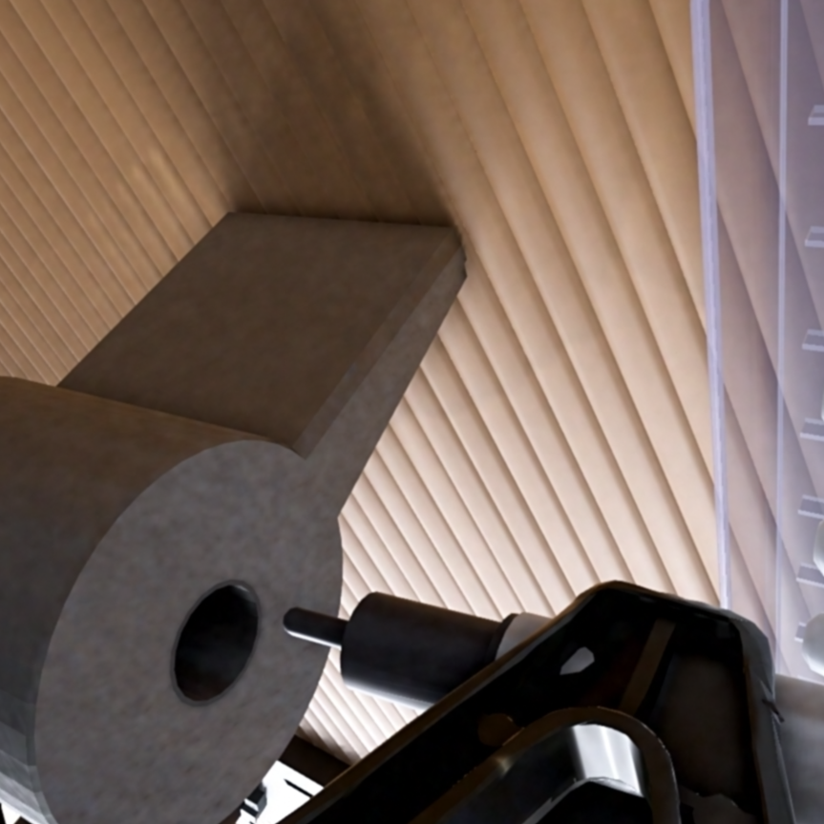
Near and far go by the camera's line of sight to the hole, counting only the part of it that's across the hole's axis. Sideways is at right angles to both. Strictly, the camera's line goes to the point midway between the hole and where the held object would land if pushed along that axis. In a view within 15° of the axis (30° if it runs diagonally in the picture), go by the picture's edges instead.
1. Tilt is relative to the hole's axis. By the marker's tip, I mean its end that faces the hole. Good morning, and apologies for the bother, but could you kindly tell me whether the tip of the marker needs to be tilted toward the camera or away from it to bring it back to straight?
Away
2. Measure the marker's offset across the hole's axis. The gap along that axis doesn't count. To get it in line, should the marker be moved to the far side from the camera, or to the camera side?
To the far side from the camera, 4.4 mm.
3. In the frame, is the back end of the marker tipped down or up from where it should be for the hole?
up
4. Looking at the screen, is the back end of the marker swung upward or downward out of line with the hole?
upward
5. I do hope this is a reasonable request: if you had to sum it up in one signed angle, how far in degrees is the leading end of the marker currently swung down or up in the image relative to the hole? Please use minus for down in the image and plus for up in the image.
-4°
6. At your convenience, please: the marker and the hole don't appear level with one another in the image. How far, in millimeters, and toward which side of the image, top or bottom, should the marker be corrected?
Toward the bottom, 4.6 mm
